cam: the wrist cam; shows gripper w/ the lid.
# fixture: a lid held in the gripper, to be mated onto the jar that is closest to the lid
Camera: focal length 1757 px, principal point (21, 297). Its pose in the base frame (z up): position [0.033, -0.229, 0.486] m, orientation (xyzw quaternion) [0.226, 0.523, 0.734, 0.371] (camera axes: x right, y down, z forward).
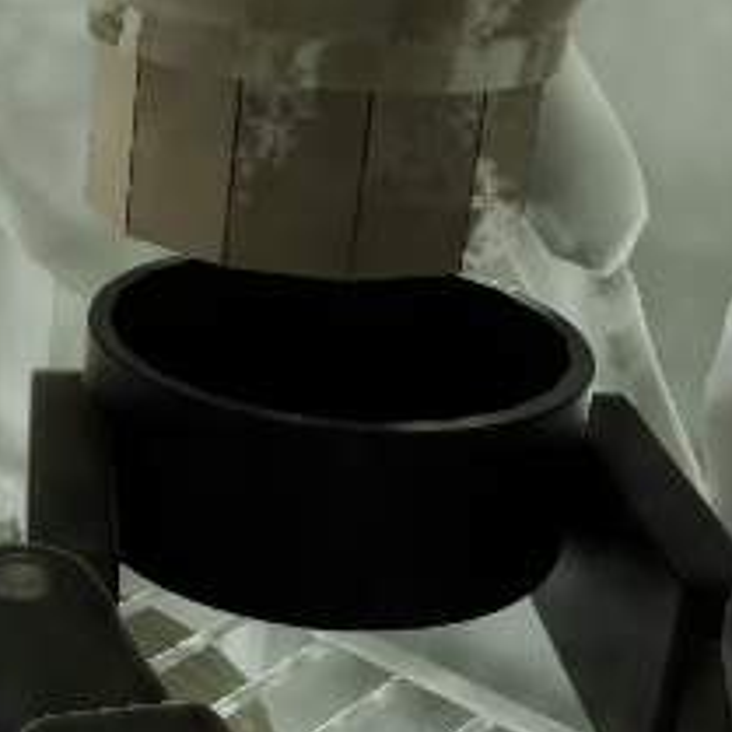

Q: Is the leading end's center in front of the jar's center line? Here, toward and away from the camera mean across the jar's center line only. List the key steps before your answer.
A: Leading end at (336, 326), jar at (300, 209)
Gap along the axis ≈ 8.8 mm
Pushed straight on, it lands at (348, 232)
Its miss has a component of 17.5 px toward the viewer
Scale that way ≈ 3.33 px/mm
Offset = 17.5 / 3.33 = 5.3 mm
=> Yes
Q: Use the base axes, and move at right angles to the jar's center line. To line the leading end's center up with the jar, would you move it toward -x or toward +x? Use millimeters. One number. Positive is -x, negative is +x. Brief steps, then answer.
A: Move to the right ≈ -4.4 mm, along [-0.76, 0.64, 0.00]
Move away from the viewer ≈ 5.3 mm, along [0.64, 0.76, 0.00]
x: -4.4 × -0.76 + 5.3 × 0.64 = 6.7 mm
=> -6.7
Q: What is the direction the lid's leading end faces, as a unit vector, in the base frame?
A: [0.01, -0.02, -1.00]
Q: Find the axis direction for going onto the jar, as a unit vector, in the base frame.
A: [0.00, 0.00, -1.00]
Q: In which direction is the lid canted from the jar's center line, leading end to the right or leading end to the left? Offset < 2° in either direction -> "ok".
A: ok
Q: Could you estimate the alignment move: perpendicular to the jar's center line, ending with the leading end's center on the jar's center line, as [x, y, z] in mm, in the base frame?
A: [6.8, 1.2, 0.0]
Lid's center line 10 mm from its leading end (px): (325, 427)
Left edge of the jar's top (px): (87, 185)
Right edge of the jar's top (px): (521, 234)
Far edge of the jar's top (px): (309, 153)
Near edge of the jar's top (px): (288, 279)
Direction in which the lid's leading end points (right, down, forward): [0.03, -0.93, -0.36]
